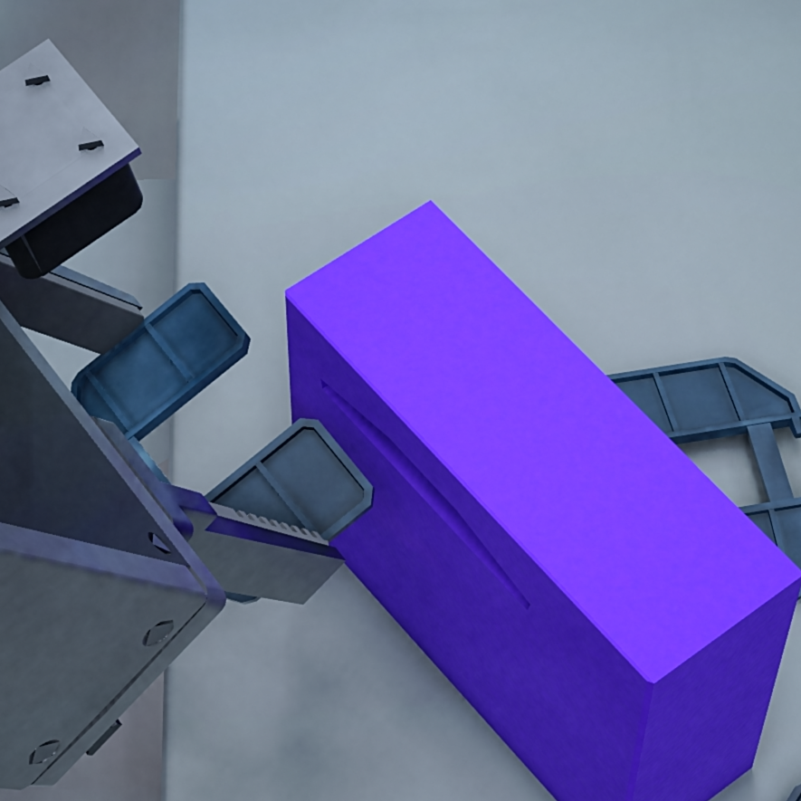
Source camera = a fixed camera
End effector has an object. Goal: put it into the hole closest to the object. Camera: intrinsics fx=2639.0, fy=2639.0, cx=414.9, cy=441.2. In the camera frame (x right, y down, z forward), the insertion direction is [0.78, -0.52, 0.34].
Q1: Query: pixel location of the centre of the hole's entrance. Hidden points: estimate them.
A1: (422, 485)
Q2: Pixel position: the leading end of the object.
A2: (285, 381)
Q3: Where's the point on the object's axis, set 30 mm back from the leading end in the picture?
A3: (168, 476)
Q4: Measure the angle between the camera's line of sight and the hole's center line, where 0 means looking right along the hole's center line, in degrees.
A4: 70 degrees
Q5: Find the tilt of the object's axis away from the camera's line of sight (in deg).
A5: 89 degrees
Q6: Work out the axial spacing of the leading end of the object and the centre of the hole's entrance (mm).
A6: 7.2 mm
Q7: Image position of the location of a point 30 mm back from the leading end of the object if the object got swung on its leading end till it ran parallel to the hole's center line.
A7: (162, 459)
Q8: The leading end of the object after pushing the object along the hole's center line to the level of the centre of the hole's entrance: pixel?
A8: (314, 362)
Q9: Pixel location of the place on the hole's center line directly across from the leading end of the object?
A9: (393, 505)
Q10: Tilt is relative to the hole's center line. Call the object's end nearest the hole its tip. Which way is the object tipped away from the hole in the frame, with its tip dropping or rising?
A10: rising
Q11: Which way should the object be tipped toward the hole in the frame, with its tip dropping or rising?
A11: dropping
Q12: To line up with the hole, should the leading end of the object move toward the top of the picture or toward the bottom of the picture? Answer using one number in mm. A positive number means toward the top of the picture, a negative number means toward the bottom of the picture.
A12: -31.9
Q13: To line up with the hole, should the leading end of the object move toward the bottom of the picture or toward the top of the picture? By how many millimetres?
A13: Down, 31.9 mm
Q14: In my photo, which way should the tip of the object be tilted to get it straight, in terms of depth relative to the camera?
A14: Away from the camera
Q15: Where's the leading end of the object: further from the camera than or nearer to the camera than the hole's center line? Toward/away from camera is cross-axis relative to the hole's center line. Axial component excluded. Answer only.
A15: Further
